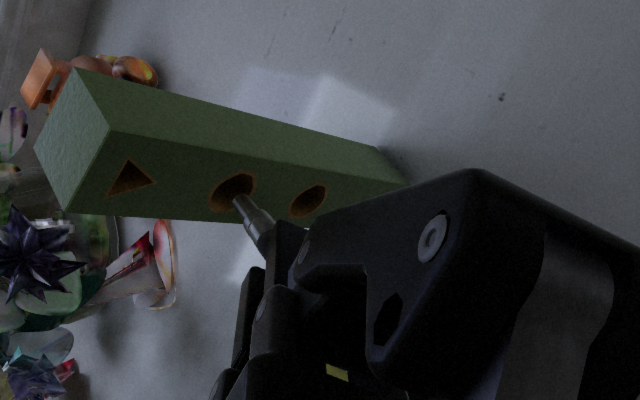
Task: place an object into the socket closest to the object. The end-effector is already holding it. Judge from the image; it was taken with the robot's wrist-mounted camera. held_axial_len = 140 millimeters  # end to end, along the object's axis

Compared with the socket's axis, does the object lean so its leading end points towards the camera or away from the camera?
away
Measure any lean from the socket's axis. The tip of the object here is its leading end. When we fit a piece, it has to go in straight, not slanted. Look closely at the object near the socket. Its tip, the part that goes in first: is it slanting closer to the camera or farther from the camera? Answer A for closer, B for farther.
B
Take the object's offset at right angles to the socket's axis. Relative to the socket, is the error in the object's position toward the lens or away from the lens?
Toward the lens
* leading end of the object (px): (240, 200)
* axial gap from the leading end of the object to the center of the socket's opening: 6.0 mm
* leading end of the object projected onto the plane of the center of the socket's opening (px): (231, 188)
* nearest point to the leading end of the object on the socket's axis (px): (241, 204)
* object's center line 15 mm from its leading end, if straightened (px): (263, 233)
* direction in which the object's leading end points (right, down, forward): [-0.51, -0.54, 0.67]
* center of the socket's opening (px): (233, 192)
